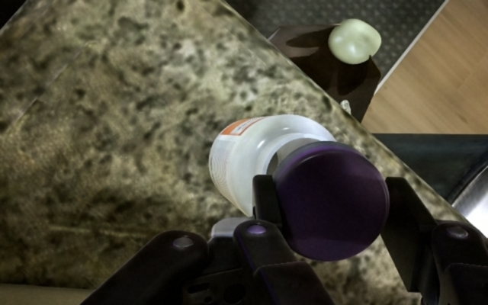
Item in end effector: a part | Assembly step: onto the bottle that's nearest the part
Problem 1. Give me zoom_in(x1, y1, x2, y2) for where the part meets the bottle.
zoom_in(200, 105, 400, 305)
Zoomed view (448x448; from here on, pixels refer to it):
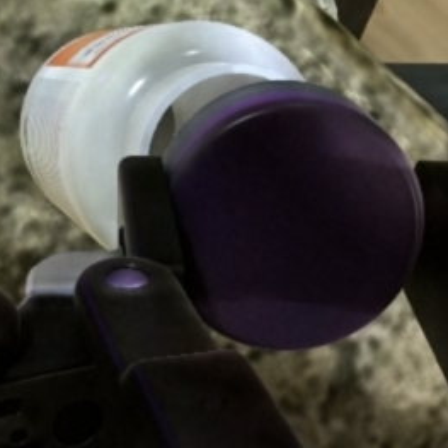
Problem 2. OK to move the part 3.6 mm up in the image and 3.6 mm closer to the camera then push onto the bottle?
Not yet. Tilt the part's tail end 14 deg up in the image and 5 deg farther from the camera, pivoting on its leading end. Then make that move, and slide it straight on.
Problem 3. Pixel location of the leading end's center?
(276, 201)
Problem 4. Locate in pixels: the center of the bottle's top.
(236, 164)
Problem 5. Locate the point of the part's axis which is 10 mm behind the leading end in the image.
(288, 223)
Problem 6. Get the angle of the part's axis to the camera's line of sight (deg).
22
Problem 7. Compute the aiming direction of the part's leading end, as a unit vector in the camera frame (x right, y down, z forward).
[-0.03, -0.24, 0.97]
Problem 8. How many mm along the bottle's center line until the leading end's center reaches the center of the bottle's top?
13.6 mm
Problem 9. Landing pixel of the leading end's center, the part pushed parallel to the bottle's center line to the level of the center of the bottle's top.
(248, 191)
